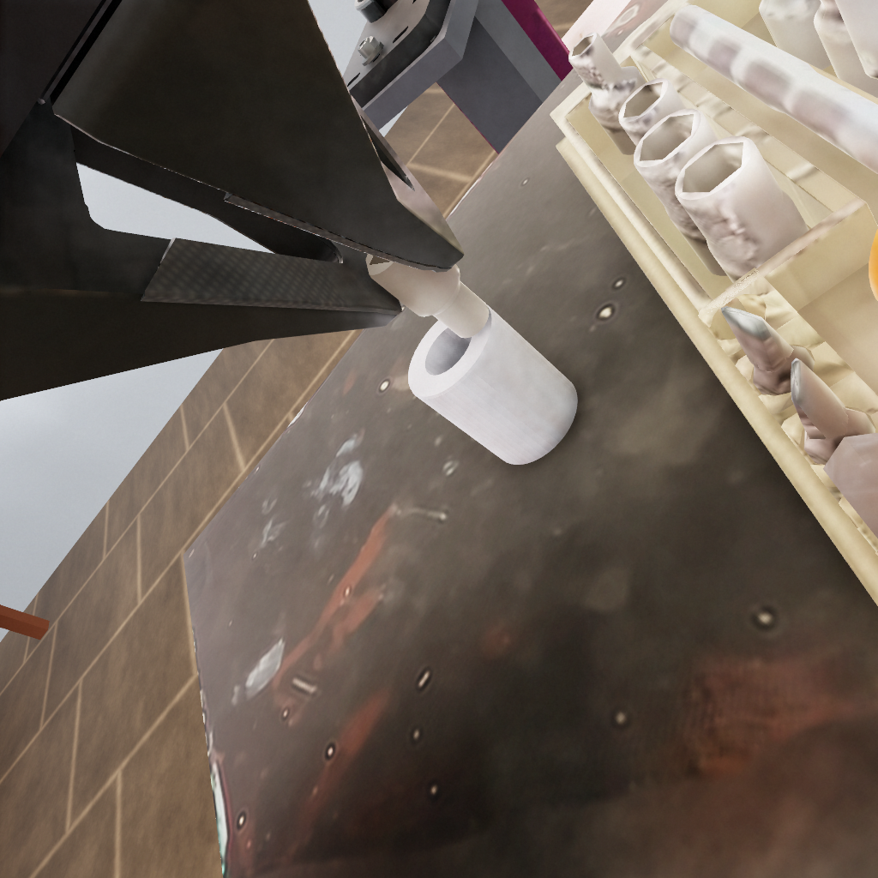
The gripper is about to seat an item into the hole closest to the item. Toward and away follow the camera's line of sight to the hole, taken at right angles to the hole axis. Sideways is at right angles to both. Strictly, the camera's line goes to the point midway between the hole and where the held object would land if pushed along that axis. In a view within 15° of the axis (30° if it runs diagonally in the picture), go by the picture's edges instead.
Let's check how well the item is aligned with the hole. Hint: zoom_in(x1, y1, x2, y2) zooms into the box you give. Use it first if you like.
zoom_in(370, 200, 580, 410)
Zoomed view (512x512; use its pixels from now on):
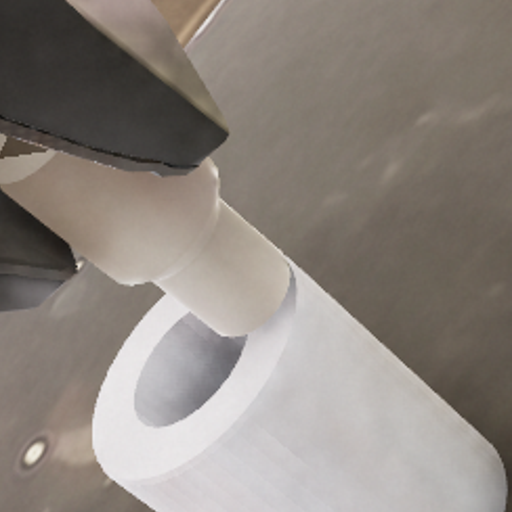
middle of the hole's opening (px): (190, 361)
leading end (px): (252, 295)
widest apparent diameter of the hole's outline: 157 px
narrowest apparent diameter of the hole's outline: 77 px
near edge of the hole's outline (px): (219, 389)
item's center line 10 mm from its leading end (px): (173, 229)
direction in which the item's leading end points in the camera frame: [0.66, 0.41, 0.63]

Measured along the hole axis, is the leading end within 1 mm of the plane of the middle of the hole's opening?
yes
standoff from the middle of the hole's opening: 0 mm
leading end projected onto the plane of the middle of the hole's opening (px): (256, 298)

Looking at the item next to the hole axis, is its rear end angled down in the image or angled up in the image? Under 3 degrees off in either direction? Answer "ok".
ok

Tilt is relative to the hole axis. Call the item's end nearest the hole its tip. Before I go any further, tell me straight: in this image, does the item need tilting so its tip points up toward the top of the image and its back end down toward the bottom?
No

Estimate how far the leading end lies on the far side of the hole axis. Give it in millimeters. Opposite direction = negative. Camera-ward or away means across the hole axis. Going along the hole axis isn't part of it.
-2

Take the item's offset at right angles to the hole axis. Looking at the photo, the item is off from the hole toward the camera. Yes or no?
Yes

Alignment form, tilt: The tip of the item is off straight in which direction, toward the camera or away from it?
The tip is off straight by 6° away from the camera.

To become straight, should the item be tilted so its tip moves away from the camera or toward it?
It should be tilted so its tip moves toward the camera.
